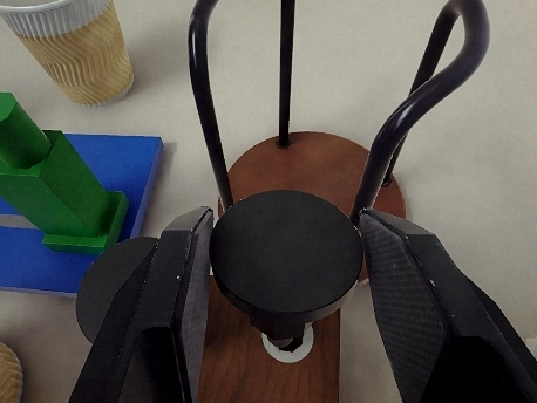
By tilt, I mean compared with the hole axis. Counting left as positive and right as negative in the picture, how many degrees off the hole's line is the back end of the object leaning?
-2°
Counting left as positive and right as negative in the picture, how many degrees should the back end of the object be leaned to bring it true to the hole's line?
2°
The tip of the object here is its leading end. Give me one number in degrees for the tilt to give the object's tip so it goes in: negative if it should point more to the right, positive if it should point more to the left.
-2°
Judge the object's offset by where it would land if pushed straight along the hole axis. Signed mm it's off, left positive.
3.2 mm
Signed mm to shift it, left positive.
-3.2 mm
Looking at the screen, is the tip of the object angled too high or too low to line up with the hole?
Too low
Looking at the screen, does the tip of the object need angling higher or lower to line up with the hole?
Higher
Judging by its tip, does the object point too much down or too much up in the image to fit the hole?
down
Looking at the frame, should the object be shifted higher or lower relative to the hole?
Higher
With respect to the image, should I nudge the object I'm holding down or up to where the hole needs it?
up
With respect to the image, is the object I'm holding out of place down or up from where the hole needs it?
down
